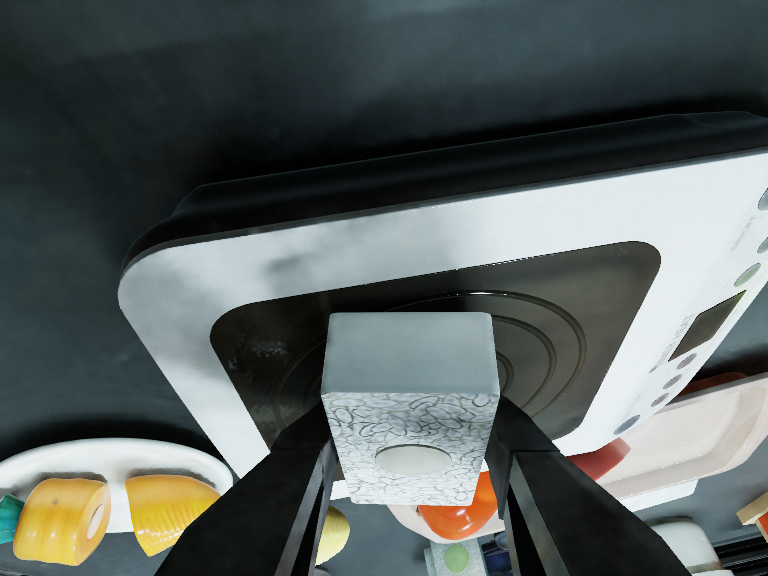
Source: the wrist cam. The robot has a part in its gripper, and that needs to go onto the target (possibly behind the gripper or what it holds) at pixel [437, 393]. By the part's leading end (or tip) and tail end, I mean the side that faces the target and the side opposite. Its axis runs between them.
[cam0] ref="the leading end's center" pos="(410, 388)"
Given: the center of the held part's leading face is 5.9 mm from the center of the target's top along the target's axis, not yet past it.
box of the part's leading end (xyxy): [329, 311, 491, 441]
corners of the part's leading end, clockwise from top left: (329, 311), (491, 311), (467, 441), (356, 439)
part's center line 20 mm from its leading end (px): (410, 458)
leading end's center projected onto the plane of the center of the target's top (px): (406, 370)

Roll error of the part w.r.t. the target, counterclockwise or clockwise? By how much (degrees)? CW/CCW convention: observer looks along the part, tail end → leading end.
clockwise, 1°

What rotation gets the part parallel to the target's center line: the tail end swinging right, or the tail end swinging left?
right

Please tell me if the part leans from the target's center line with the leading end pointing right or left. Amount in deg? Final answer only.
right, 11°

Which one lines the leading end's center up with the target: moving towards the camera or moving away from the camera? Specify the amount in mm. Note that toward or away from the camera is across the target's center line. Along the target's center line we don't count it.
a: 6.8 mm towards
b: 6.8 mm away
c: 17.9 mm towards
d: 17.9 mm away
d

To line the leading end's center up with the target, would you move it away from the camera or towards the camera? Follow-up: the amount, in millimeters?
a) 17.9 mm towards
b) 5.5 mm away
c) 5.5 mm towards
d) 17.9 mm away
d
